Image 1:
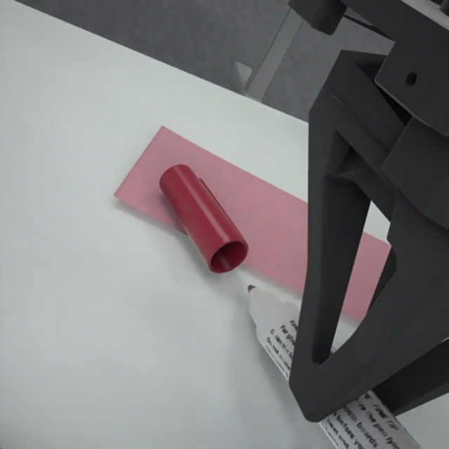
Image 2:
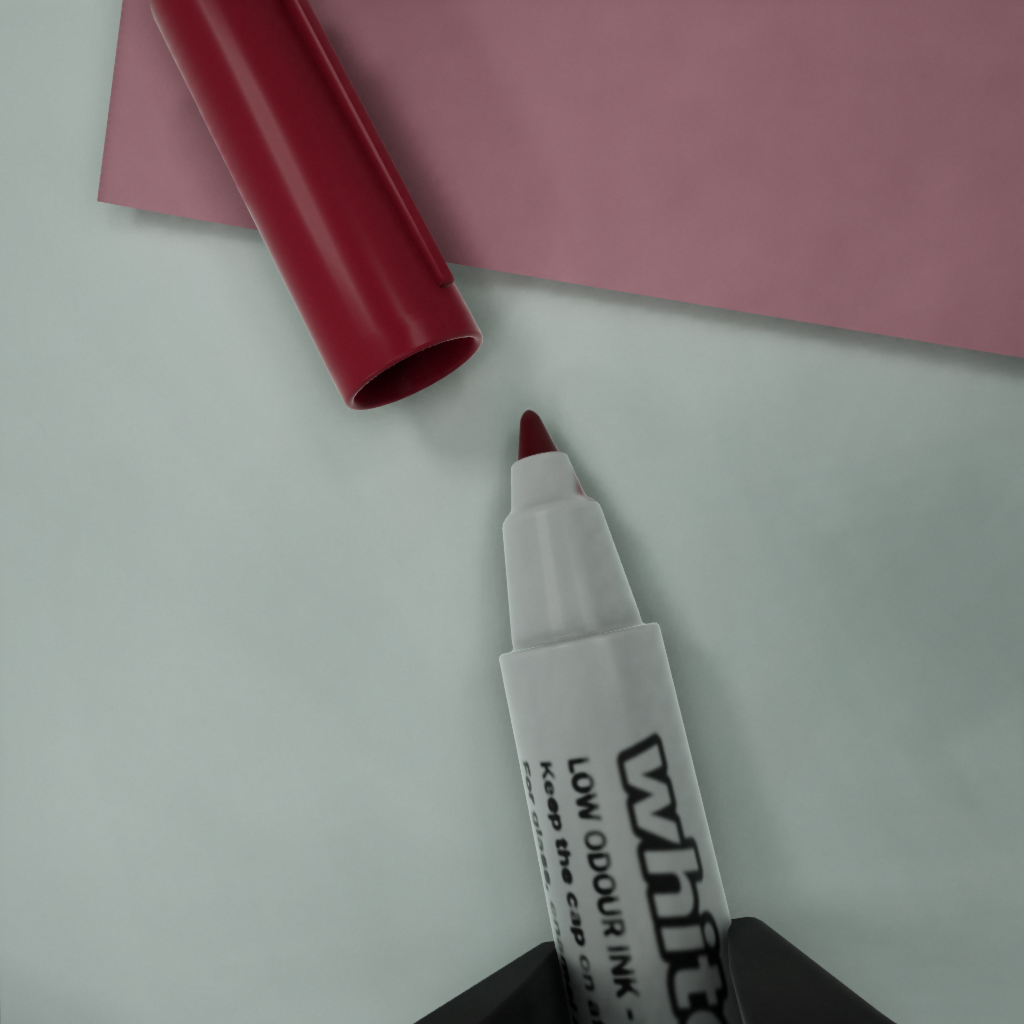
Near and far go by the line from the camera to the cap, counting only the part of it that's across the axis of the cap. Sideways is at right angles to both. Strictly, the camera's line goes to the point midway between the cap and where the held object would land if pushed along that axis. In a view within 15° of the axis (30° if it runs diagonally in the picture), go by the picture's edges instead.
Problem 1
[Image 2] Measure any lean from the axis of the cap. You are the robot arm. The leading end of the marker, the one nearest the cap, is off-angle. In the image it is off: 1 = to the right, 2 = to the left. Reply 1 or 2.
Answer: 1
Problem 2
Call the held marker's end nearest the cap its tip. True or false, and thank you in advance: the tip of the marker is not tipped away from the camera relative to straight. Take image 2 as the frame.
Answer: False
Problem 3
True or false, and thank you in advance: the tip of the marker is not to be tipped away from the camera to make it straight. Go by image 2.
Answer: True
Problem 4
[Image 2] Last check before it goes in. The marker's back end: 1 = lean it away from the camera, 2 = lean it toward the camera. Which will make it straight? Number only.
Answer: 1
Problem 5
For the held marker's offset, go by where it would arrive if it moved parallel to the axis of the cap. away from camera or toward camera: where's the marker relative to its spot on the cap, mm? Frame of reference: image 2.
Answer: away from camera, 4.6 mm
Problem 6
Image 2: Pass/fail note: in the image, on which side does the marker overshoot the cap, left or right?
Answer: Right
